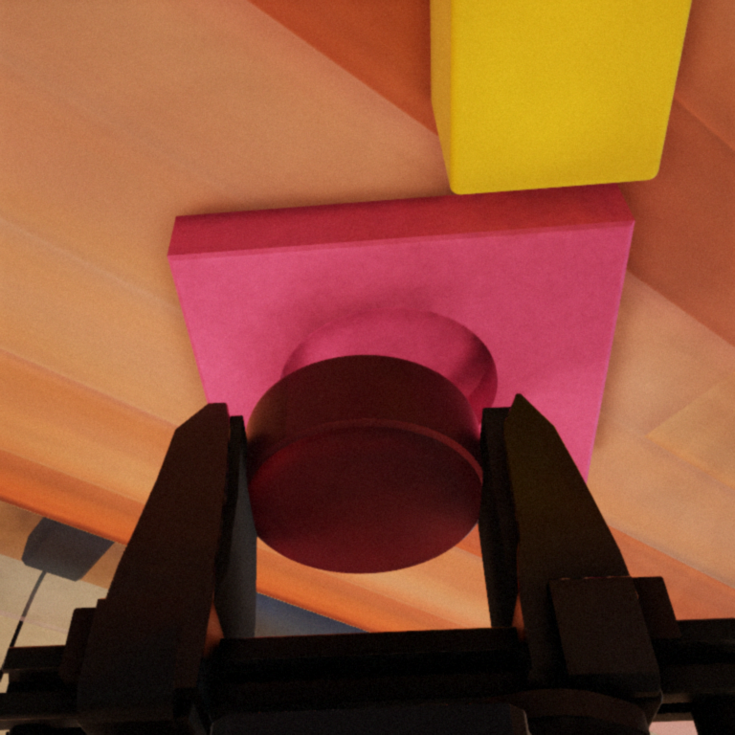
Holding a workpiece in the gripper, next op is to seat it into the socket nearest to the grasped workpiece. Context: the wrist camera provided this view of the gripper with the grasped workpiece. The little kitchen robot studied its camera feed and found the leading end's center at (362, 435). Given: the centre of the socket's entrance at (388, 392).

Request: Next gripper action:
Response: Shift the workpiece 5.6 mm right and 5.7 mm away from the camera. Then slide it straight in.

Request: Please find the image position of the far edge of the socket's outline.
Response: (392, 463)

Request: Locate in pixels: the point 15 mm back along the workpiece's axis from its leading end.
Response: (364, 500)

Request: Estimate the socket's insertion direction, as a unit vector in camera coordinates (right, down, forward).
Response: [-0.04, -0.68, 0.73]

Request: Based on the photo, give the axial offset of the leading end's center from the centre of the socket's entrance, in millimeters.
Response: 16.3 mm

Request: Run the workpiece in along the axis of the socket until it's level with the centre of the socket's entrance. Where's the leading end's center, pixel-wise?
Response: (359, 373)
